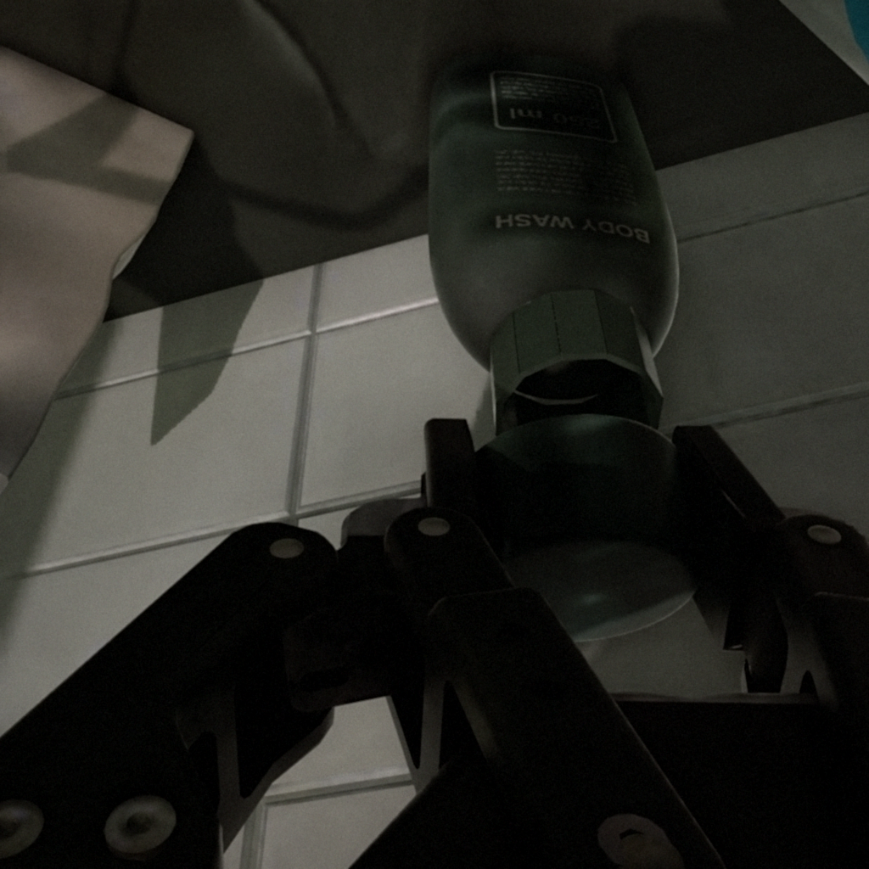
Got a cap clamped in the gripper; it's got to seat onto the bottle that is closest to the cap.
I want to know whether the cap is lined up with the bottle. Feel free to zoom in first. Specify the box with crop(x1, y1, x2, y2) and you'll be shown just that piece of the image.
crop(320, 250, 770, 700)
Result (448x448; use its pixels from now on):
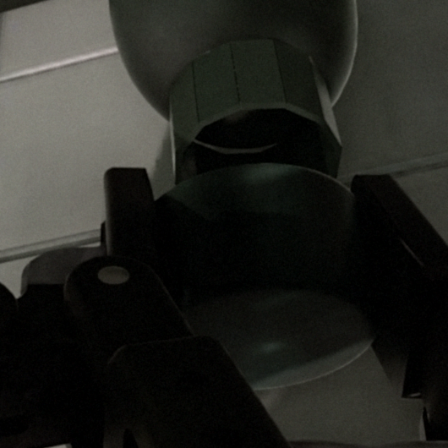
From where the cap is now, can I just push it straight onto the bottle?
No. Tilt the cap's rear end 7° toward the camera, pivoting on its leading end. Move the cap 3 mm right and 10 mm away from the camera. Then push it straight on.
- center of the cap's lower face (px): (249, 222)
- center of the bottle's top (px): (257, 166)
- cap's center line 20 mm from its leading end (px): (262, 324)
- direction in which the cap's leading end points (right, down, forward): [-0.02, -0.78, 0.62]
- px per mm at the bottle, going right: 5.2
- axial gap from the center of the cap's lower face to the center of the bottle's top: 23 mm
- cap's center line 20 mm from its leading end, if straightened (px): (264, 315)
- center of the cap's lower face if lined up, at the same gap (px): (273, 256)
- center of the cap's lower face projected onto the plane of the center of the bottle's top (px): (235, 132)
